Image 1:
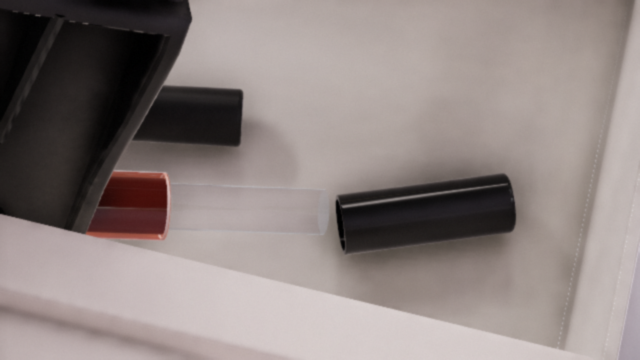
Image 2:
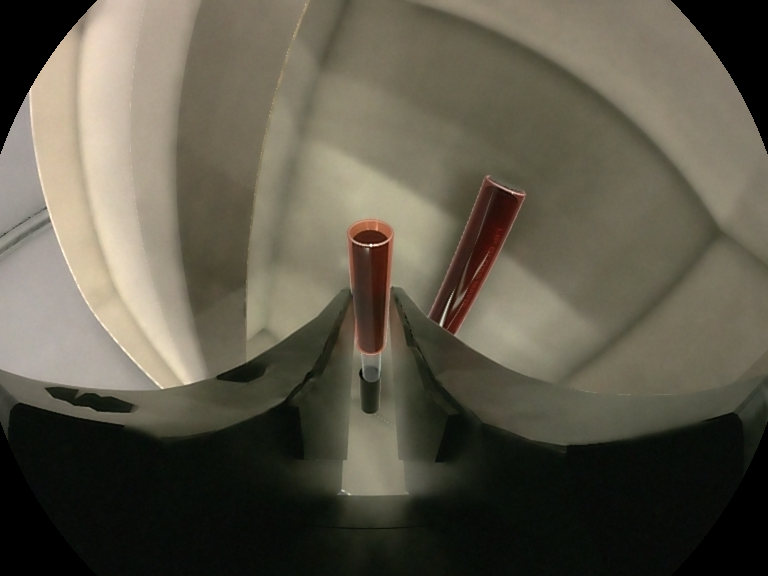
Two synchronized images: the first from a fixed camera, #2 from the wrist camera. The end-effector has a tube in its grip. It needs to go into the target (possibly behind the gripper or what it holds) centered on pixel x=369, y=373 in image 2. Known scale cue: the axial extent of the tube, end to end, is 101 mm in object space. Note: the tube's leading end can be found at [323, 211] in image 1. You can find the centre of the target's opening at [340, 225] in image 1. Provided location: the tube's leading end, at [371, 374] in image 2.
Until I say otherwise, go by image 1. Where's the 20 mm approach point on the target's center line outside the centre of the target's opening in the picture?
[252, 236]
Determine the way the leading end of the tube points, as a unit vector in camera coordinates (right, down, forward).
[0.97, 0.04, 0.25]
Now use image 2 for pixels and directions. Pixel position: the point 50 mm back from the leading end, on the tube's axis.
[370, 325]
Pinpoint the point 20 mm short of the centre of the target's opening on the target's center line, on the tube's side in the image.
[370, 351]
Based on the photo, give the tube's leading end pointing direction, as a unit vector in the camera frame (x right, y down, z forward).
[-0.03, 0.69, 0.73]
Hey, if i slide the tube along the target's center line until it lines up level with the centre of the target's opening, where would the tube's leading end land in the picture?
[371, 378]
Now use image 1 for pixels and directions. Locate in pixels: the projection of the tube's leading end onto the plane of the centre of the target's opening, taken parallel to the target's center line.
[339, 209]
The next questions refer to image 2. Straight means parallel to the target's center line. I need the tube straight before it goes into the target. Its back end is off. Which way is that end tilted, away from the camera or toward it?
Toward the camera.
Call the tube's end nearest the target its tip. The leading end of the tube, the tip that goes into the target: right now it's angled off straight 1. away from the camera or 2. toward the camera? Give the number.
1
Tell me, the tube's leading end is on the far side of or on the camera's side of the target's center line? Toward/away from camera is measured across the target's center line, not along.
camera's side
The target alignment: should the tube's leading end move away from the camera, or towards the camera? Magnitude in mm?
away, 3.7 mm
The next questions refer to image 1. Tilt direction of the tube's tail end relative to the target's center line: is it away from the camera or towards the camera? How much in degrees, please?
towards, 9 degrees
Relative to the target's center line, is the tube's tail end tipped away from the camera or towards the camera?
towards
